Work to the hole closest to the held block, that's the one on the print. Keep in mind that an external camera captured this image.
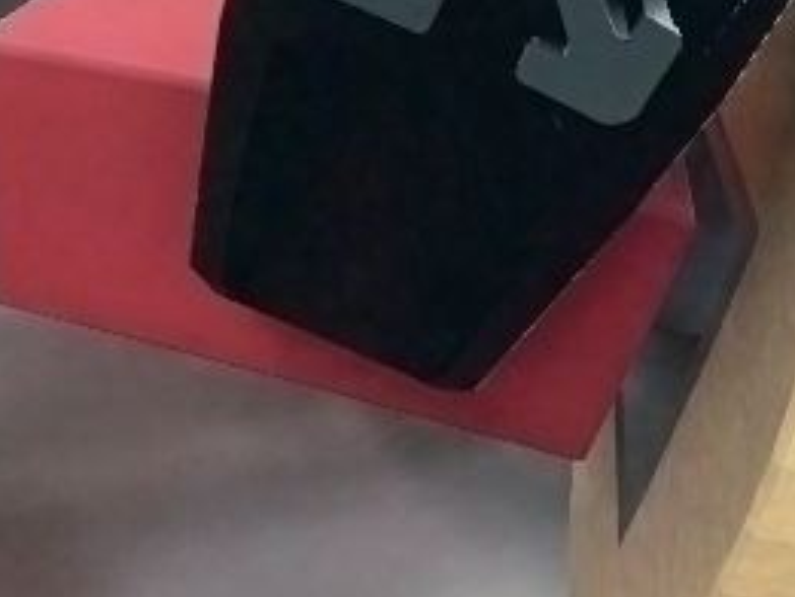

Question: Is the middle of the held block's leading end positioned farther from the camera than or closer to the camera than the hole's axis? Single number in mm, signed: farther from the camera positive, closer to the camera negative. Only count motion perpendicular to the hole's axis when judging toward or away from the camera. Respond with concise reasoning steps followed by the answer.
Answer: Leading end at [636, 267], hole at [665, 288]
Gap along the axis ≈ 2.9 mm
Pushed straight in, it lands at [665, 274]
Its miss has a component of 3.7 px farther from the camera
Scale that way ≈ 2.37 px/mm
Offset = 3.7 / 2.37 = 1.6 mm
Answer: 1.6

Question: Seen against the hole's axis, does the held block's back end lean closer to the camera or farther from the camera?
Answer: Closer
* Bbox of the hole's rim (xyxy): [618, 90, 740, 508]
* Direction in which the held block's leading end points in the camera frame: [0.96, 0.27, 0.02]
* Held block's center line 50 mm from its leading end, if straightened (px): [130, 176]
